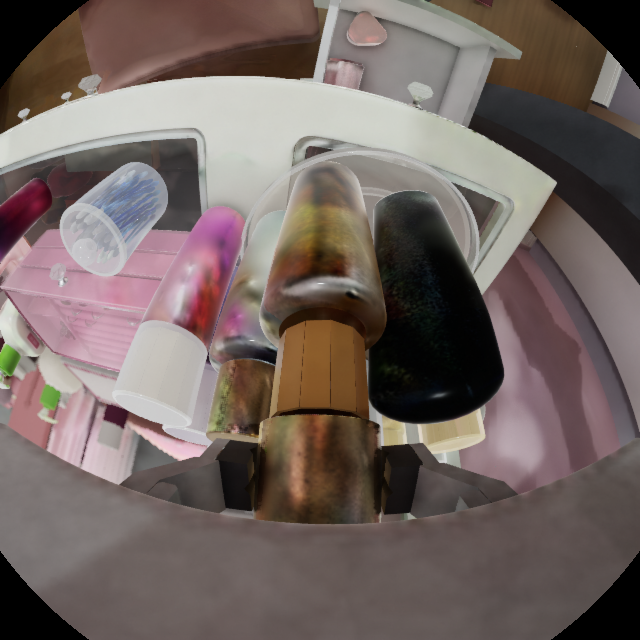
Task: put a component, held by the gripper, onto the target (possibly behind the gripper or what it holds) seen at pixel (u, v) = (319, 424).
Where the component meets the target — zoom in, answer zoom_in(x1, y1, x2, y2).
zoom_in(250, 360, 430, 540)
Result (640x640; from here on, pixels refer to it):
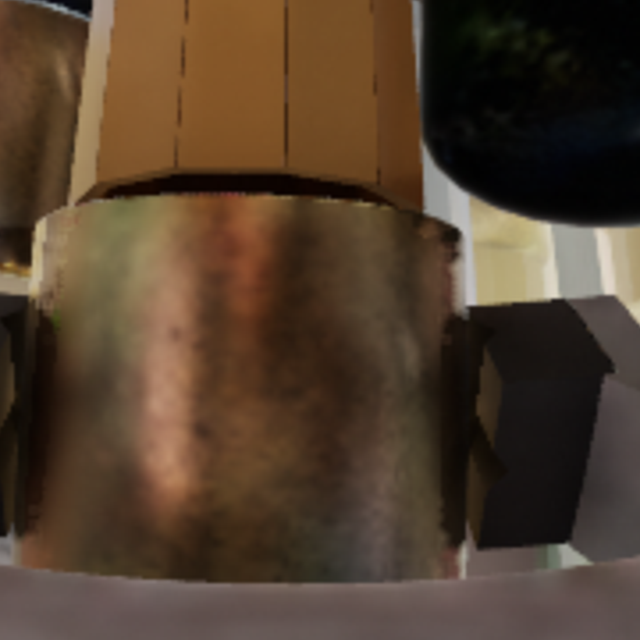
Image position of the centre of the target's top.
(248, 228)
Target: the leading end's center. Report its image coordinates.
(250, 245)
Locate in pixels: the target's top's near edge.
(249, 166)
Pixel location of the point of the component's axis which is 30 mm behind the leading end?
(240, 560)
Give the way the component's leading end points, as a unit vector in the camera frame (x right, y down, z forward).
[0.03, -0.82, 0.57]
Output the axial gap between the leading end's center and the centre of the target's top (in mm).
2 mm
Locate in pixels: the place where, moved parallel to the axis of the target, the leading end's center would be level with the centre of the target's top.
(250, 224)
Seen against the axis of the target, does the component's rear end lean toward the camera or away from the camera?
away
